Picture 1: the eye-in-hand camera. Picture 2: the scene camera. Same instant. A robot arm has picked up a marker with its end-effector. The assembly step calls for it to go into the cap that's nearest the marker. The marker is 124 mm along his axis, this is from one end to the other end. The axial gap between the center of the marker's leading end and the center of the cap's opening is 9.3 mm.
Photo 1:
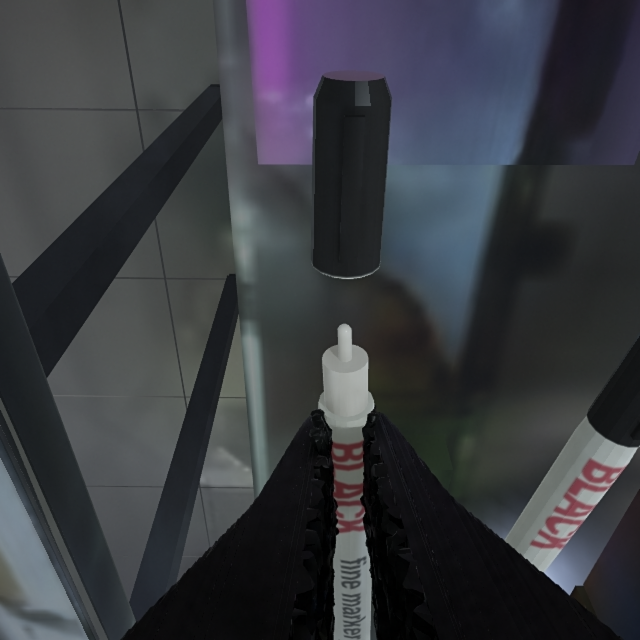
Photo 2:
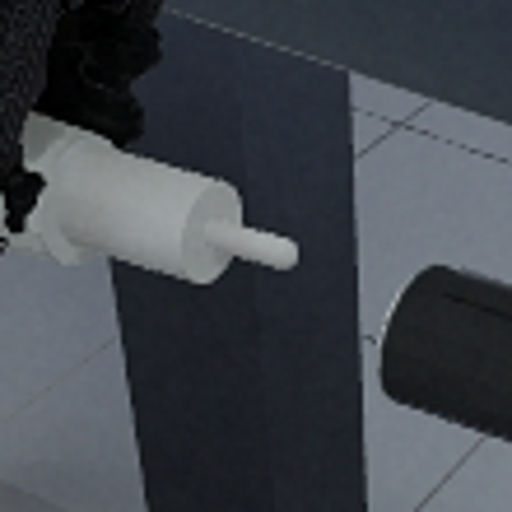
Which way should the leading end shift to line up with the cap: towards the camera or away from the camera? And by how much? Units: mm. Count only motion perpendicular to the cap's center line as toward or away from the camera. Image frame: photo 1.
2.7 mm away
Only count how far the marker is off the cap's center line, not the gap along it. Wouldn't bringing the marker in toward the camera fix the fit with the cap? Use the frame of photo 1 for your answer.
No
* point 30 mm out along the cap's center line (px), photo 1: (339, 410)
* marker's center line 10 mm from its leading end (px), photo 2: (168, 220)
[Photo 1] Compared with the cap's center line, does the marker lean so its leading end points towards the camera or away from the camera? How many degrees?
1.3° towards
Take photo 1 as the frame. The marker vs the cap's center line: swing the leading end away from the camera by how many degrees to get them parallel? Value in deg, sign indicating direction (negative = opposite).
+1.3
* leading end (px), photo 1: (344, 324)
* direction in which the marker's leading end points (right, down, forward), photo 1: [-0.05, -0.82, -0.57]
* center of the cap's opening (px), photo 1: (345, 263)
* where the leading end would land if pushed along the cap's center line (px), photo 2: (413, 299)
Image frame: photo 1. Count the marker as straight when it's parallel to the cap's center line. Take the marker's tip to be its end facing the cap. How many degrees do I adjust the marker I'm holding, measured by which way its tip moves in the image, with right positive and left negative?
3.2°
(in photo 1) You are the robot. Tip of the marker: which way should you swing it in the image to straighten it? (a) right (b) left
a
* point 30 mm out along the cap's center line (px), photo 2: (51, 199)
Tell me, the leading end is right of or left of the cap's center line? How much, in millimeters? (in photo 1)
0.2 mm right
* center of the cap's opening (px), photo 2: (414, 331)
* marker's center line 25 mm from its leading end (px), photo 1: (347, 436)
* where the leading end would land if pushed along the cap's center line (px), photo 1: (346, 271)
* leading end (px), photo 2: (296, 258)
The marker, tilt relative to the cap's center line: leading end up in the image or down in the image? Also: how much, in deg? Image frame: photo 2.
3.0° up
